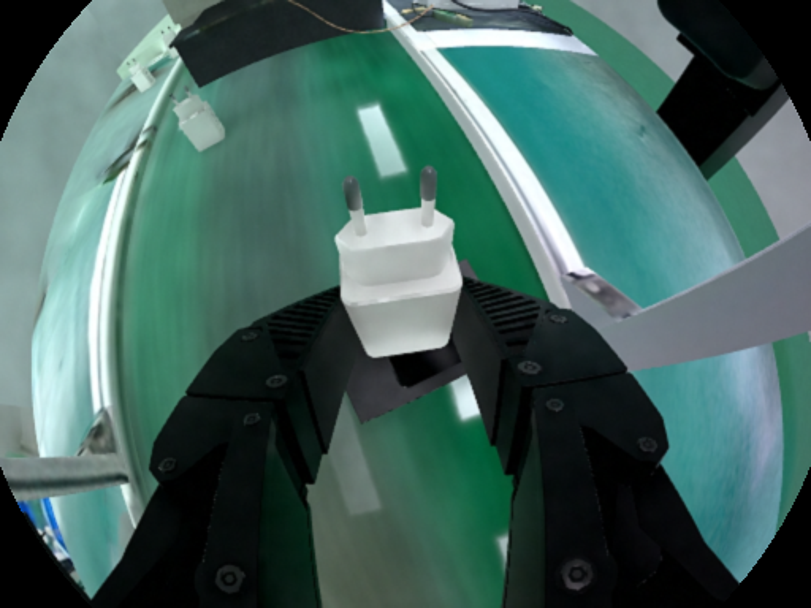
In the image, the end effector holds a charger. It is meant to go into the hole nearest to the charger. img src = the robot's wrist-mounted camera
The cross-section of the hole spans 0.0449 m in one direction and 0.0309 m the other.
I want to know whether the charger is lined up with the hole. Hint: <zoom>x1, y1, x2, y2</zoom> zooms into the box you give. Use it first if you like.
<zoom>210, 120, 530, 440</zoom>
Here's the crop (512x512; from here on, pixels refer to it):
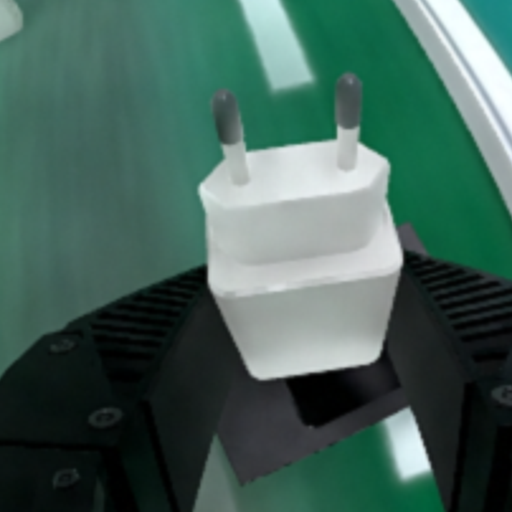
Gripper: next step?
Swing the charger's upper end 12° toward the bottom of the picture, pivoting on its lower end. Twist it 17° anticlockwise, as seen from its upper end. Shift the charger 11.8 mm to the right and 6.1 mm toward the bottom of the picture. Then guide it straight in.
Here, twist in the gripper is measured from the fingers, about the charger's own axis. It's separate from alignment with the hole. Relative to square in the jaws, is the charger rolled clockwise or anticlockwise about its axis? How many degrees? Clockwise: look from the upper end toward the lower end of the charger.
6° anticlockwise
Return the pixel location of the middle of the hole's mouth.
[347, 361]
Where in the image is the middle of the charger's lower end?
[310, 334]
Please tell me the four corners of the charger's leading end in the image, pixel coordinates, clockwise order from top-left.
[242, 306], [366, 288], [383, 362], [249, 382]
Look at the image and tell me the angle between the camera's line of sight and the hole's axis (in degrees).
8
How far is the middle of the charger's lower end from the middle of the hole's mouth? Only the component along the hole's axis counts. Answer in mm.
Can't tell exactly when looking along the axis: probably 12 to 29 mm. A look from the side would help.
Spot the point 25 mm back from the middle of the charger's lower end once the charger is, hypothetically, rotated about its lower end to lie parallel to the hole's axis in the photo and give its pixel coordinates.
[307, 314]
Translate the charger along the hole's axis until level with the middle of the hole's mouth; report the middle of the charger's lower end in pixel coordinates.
[311, 343]
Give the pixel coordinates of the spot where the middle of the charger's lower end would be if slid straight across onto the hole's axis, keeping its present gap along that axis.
[350, 353]
